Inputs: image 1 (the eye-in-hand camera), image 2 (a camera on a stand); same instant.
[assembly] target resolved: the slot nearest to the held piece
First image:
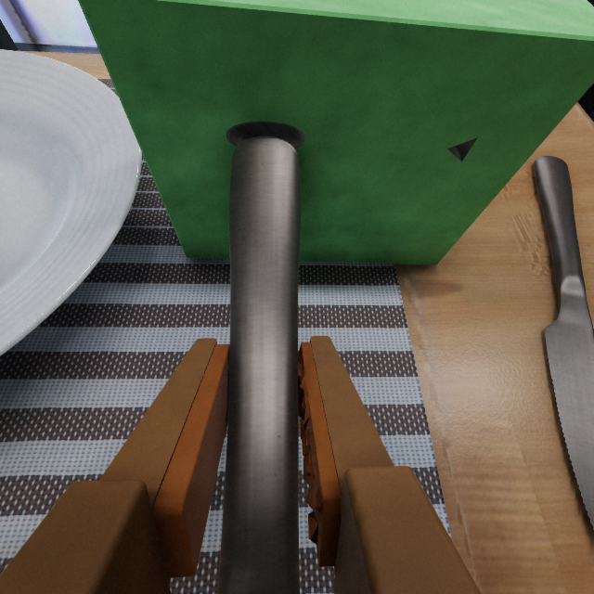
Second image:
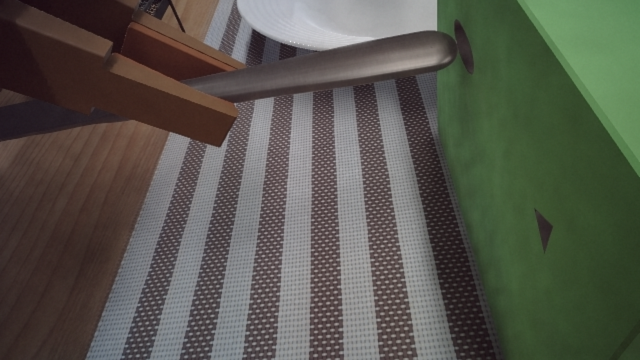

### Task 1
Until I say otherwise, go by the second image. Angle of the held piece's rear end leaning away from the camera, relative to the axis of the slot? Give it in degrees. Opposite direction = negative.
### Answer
-1
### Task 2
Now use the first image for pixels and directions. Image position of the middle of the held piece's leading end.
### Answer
(266, 139)
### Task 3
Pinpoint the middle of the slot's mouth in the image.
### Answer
(265, 137)
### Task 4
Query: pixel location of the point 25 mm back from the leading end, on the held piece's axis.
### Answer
(264, 198)
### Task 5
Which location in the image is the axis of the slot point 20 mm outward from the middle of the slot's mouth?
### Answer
(263, 182)
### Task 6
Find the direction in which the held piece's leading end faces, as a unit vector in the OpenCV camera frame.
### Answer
[-0.03, -0.88, 0.47]
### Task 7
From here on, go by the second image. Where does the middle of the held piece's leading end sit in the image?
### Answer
(456, 45)
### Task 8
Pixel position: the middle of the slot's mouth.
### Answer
(463, 45)
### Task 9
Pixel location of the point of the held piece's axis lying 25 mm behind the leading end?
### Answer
(369, 61)
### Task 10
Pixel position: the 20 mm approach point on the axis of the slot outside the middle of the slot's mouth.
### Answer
(393, 58)
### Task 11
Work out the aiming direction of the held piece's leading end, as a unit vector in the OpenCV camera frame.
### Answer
[0.98, -0.15, -0.12]
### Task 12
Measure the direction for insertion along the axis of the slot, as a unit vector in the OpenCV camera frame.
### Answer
[0.98, -0.14, -0.14]
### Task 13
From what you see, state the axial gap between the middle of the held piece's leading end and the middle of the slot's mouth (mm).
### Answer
1.9
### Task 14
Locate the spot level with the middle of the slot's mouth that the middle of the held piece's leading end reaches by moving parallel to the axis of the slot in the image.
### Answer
(463, 44)
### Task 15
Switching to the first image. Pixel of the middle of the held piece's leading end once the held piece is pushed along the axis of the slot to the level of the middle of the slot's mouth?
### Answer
(266, 135)
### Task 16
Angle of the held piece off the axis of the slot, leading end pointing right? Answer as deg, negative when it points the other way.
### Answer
-1
